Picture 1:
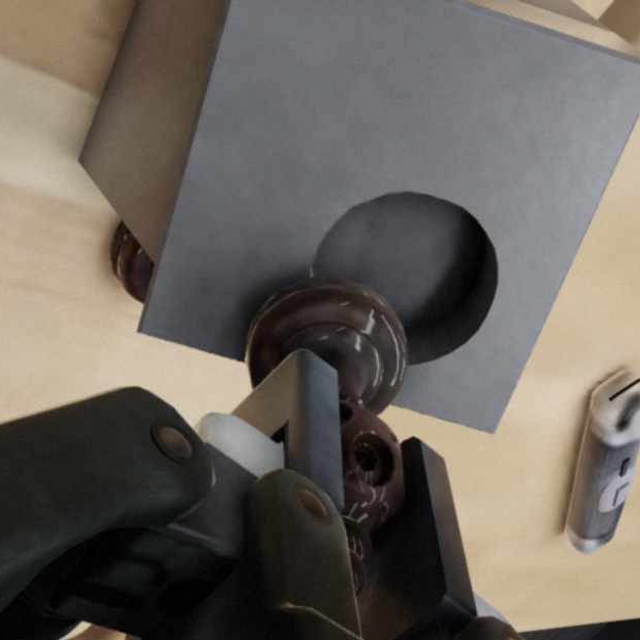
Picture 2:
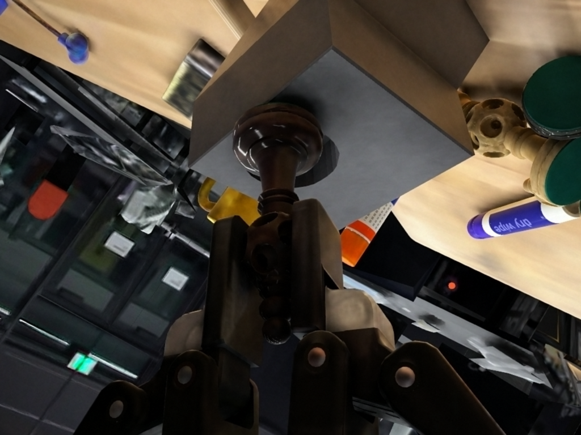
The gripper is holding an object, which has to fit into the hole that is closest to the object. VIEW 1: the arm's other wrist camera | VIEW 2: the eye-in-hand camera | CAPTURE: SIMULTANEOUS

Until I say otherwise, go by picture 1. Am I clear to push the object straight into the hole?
Not yet. Move the object 14.8 mm right and 9.6 mm closer to the camera. Then guide it straight in.
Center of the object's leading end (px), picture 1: (326, 346)
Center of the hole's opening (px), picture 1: (403, 282)
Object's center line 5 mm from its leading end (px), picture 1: (326, 358)
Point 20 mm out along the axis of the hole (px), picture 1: (412, 328)
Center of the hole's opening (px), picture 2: (291, 159)
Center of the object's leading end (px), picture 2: (277, 132)
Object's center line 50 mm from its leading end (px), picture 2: (279, 273)
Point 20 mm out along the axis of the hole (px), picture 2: (292, 207)
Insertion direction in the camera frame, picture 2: [-0.03, -0.84, 0.55]
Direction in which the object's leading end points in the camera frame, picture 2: [-0.02, -0.83, 0.55]
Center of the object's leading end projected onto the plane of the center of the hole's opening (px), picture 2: (277, 125)
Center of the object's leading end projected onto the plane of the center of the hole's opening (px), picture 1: (325, 339)
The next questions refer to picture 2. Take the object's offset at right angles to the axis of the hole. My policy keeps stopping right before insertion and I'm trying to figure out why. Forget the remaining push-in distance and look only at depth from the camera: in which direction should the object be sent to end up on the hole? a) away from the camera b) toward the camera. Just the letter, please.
a
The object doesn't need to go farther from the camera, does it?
Yes, it does.
